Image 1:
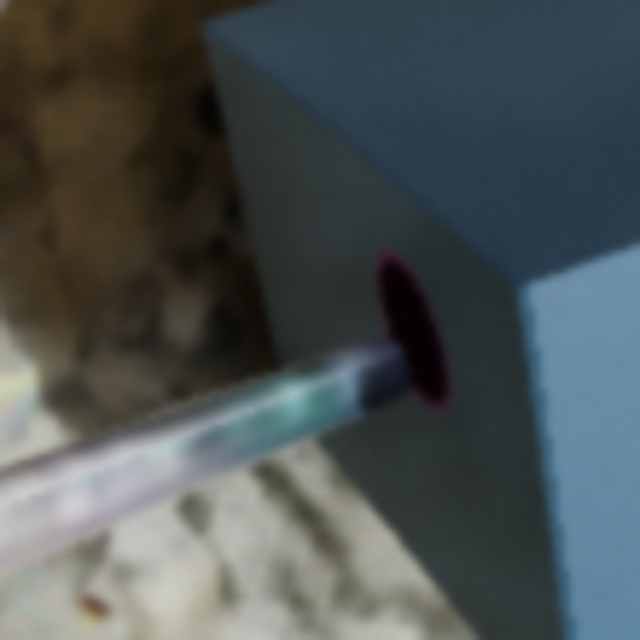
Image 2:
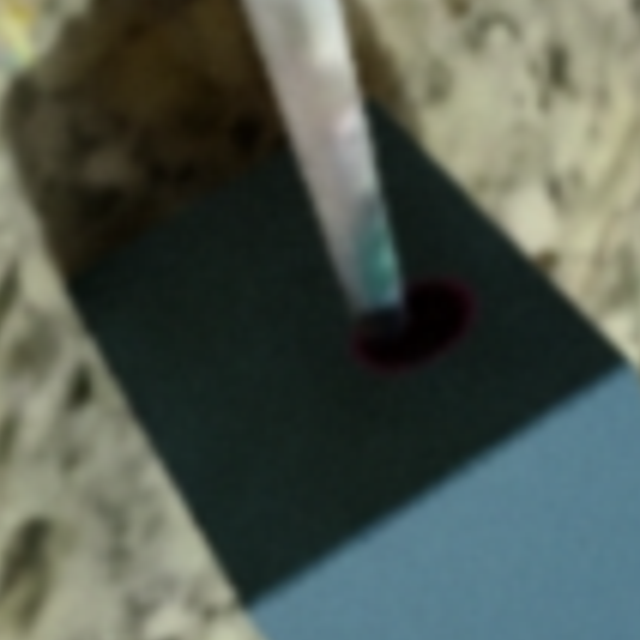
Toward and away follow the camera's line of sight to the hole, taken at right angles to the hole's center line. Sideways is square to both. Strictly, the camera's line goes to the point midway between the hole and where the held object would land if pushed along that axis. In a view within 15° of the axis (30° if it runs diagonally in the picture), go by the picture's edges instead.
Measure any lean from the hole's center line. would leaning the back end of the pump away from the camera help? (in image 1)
yes
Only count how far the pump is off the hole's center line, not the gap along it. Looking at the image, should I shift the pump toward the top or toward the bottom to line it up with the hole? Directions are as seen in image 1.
Shift it toward the top of the image.
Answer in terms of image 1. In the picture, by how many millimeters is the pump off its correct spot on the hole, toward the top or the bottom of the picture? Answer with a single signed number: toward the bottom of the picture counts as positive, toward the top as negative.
+2 mm
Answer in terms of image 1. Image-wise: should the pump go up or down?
Up
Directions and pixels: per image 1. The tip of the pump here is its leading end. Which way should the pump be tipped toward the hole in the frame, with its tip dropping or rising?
dropping
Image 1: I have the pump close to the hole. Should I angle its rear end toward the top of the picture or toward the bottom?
Top
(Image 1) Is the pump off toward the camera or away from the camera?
away from the camera
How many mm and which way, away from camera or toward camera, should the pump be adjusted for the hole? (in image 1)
2 mm toward the camera.
